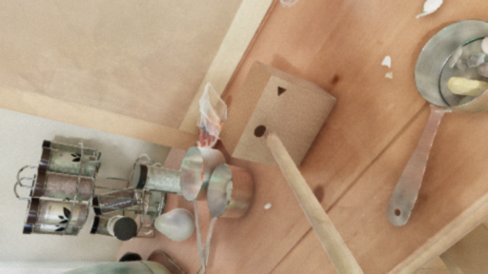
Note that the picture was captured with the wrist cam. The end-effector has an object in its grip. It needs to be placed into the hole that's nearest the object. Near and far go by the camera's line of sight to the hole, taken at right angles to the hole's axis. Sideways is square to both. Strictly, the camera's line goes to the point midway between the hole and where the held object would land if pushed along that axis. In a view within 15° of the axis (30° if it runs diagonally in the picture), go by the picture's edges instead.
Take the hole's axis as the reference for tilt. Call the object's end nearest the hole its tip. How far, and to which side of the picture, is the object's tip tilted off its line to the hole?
5° to the right
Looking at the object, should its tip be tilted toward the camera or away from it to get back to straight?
toward
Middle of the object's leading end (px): (268, 133)
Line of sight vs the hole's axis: 38°
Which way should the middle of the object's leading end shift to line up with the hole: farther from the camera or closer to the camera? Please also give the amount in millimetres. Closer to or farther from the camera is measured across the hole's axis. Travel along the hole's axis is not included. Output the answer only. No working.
Farther, 6.9 mm
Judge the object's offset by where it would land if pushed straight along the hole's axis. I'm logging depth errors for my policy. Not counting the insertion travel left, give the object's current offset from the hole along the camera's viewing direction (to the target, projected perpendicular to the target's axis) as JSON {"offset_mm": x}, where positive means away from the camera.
{"offset_mm": -6.9}
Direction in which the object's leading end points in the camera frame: [-0.19, -0.45, 0.87]
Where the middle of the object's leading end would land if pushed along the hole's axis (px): (260, 123)
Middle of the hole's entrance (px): (260, 131)
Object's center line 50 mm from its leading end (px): (283, 160)
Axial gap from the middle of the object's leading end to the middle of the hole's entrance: 19.7 mm
